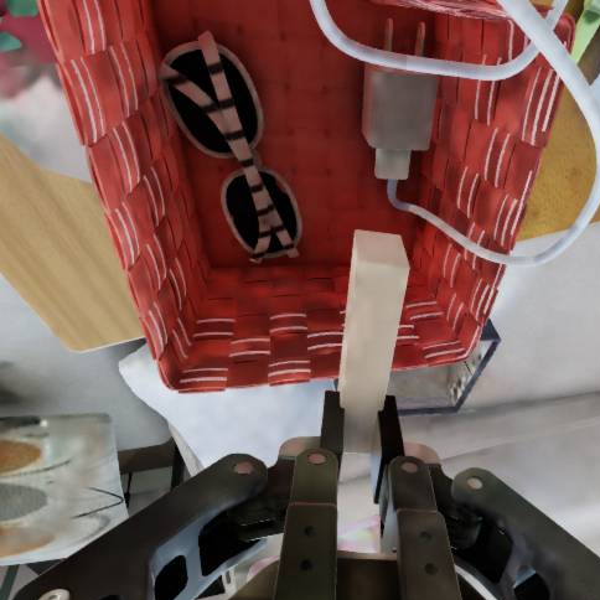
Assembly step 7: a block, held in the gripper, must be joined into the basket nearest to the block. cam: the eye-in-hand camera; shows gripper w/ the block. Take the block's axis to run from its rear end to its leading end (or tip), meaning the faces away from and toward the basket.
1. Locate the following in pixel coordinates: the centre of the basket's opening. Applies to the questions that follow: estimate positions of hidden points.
[333, 227]
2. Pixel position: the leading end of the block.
[363, 333]
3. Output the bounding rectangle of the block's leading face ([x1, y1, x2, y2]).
[335, 228, 401, 412]
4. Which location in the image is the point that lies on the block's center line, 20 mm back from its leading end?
[366, 365]
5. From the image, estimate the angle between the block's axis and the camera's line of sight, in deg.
31°
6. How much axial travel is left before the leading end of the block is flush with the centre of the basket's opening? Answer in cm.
1.9 cm
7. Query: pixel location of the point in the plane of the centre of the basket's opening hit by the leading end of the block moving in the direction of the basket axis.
[354, 304]
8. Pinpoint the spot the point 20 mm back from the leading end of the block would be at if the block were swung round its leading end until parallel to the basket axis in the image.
[375, 369]
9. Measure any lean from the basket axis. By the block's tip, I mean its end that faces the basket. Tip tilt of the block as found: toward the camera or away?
As found, the tip is tilted 8° away from the camera.
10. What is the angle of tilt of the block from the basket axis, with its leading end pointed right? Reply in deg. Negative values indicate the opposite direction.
+6
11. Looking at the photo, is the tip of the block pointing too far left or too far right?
It's pointing too far right.
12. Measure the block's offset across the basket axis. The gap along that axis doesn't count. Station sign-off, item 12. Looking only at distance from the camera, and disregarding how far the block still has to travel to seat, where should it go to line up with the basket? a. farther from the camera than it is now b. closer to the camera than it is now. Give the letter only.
b
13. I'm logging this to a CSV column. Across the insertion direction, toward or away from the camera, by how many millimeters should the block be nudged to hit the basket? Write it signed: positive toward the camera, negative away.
33
